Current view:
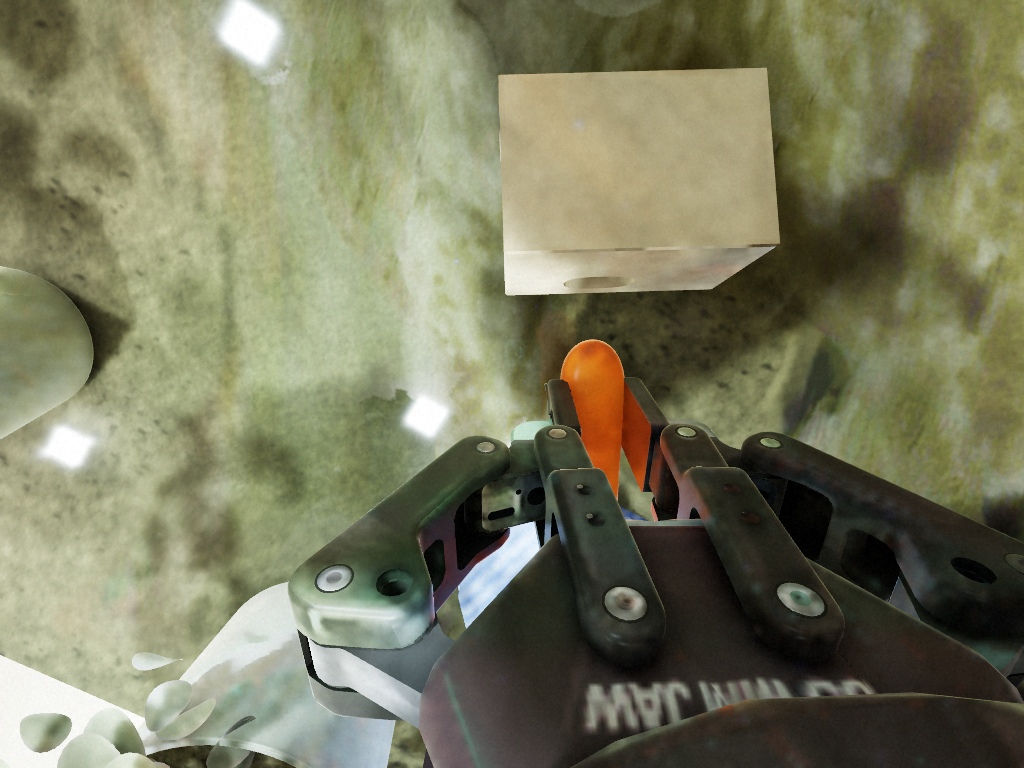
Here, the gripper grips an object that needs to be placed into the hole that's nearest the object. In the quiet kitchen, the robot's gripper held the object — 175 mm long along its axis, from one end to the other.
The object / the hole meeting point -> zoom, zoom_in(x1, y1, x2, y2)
zoom_in(510, 180, 800, 470)
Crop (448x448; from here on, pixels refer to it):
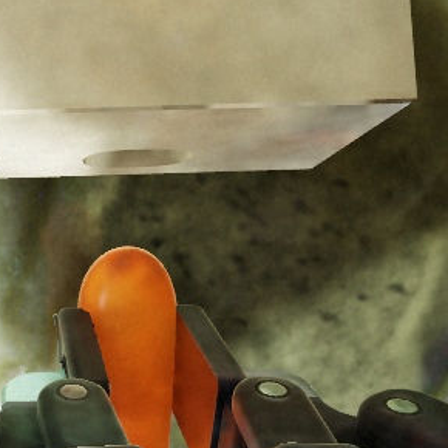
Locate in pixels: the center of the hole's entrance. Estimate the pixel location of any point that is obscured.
(137, 158)
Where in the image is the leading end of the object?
(125, 246)
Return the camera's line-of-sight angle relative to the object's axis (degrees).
86
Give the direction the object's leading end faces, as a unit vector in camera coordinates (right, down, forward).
[-0.04, -1.00, -0.01]
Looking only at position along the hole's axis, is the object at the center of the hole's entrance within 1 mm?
no
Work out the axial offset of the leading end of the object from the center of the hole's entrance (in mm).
16
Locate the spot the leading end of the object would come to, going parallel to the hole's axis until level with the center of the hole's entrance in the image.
(122, 175)
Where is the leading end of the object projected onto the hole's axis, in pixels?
(140, 235)
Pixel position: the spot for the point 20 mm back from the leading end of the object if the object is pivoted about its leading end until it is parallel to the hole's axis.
(130, 337)
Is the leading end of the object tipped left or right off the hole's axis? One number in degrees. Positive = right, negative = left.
0
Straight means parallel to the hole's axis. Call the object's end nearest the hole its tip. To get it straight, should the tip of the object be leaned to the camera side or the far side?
Lean it 5° to the far side.
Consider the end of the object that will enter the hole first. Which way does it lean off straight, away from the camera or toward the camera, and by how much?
Toward the camera, 5°
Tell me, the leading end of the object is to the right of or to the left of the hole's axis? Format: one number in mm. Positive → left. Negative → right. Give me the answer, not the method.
3
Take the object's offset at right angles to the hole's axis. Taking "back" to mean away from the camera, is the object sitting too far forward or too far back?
too far back
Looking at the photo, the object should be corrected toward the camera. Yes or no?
Yes
